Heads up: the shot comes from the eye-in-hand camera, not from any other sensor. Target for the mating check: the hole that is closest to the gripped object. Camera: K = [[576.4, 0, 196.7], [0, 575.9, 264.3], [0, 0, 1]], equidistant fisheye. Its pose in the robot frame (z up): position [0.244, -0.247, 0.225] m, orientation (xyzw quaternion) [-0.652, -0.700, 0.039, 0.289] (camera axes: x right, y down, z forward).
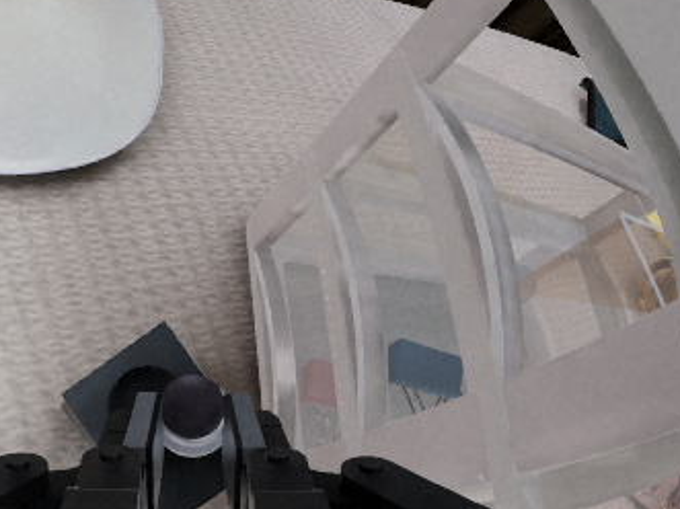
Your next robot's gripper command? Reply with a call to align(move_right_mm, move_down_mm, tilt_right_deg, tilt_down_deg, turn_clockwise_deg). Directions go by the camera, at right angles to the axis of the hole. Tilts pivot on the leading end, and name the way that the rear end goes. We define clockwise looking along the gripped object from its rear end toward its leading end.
align(-13.7, -2.0, 0, 20, 0)

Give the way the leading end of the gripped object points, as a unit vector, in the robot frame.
[-0.01, 0.34, -0.94]

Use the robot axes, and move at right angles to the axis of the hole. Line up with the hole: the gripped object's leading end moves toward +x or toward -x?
-x

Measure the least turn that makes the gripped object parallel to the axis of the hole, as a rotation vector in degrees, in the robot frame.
[0, 19, 7]

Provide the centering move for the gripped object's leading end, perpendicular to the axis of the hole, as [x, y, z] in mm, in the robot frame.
[-2.0, -13.1, -4.0]
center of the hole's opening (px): (148, 407)
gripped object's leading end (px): (192, 418)
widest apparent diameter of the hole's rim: 83 px
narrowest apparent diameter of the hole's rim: 81 px
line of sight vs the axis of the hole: 9°
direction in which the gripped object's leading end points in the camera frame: [-0.02, 0.45, 0.89]

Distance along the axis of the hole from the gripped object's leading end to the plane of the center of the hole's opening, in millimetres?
Unclear when looking along the axis: about 7 to 26 mm. A look from the side would help.
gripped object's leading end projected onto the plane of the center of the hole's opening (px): (192, 413)
